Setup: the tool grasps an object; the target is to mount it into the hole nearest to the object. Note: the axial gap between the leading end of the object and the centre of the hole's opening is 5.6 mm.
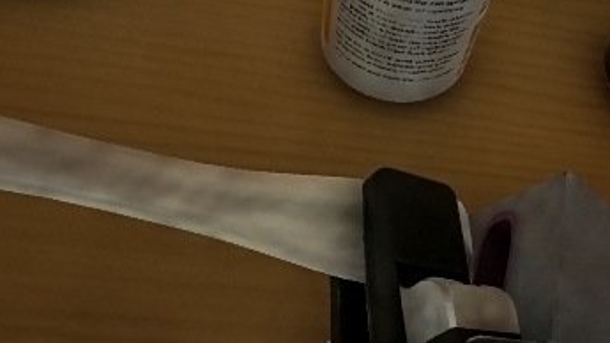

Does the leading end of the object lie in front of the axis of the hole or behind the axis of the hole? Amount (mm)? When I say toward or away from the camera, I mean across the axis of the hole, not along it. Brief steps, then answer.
Leading end at (462, 246), hole at (492, 263)
Gap along the axis ≈ 5.6 mm
Pushed straight in, it lands at (479, 258)
Its miss has a component of 13.3 px away from the viewer
Scale that way ≈ 2.47 px/mm
Offset = 13.3 / 2.47 = 5.4 mm
=> behind, 5.4 mm

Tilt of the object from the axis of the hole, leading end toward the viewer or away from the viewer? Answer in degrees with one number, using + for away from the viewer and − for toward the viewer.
11

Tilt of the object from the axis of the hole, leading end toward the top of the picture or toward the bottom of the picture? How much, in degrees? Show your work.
Leading end at (462, 246)
50 mm back along its center line: (254, 215)
If it were straight, that would be at (288, 119)
The difference has a component of 94.6 px toward the bottom of the picture
At about 5.37 px/mm, that's 94.6 / 5.37 = 17.6 mm
Its back end leans asin(17.6 / 50) = 21° that way, so its leading end points toward the top of the picture
=> up, 21°
